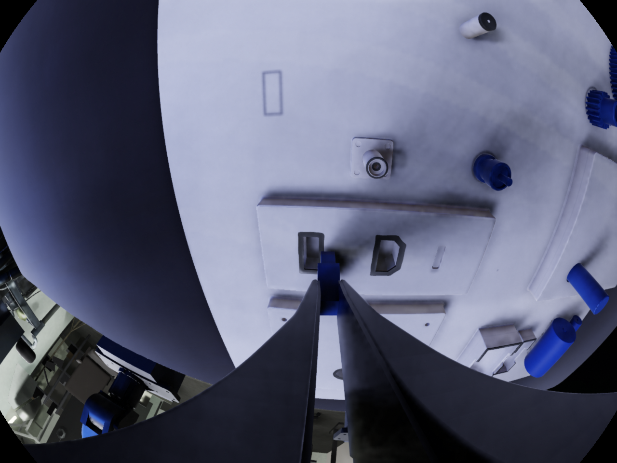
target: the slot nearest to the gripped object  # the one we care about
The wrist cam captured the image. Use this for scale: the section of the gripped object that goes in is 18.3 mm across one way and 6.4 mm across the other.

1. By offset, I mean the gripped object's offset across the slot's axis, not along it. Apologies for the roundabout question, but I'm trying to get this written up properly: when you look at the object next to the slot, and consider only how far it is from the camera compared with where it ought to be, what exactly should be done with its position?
Move it closer to the camera
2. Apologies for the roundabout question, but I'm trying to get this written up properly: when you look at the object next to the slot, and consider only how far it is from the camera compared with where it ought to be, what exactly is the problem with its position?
It's too far from the camera
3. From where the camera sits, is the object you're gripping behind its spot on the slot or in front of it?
Behind
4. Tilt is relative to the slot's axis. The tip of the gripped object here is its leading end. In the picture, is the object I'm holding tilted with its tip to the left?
Yes
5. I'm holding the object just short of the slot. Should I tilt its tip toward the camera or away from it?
Away from the camera.
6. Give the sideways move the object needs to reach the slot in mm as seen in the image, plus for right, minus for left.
-8 mm
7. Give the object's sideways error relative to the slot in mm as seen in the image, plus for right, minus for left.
+8 mm
